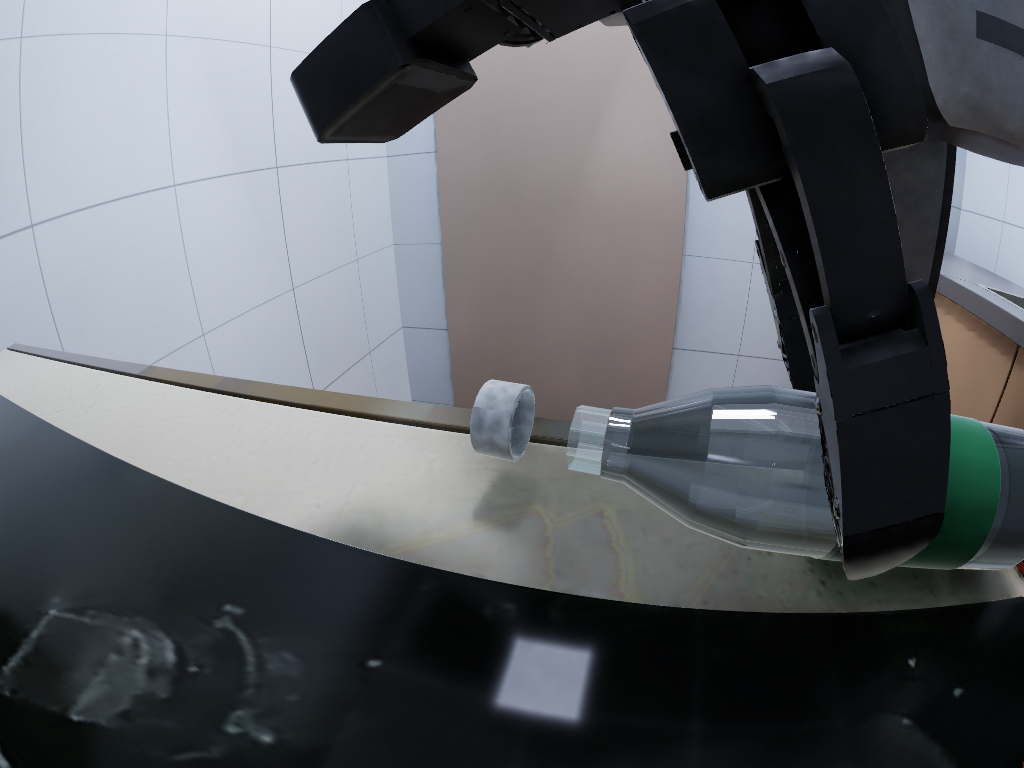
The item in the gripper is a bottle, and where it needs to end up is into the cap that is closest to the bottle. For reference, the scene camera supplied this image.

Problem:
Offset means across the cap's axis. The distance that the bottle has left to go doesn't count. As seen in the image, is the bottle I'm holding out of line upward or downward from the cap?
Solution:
downward
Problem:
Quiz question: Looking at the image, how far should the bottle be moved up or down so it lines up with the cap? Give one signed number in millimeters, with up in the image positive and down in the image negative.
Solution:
+1.2 mm
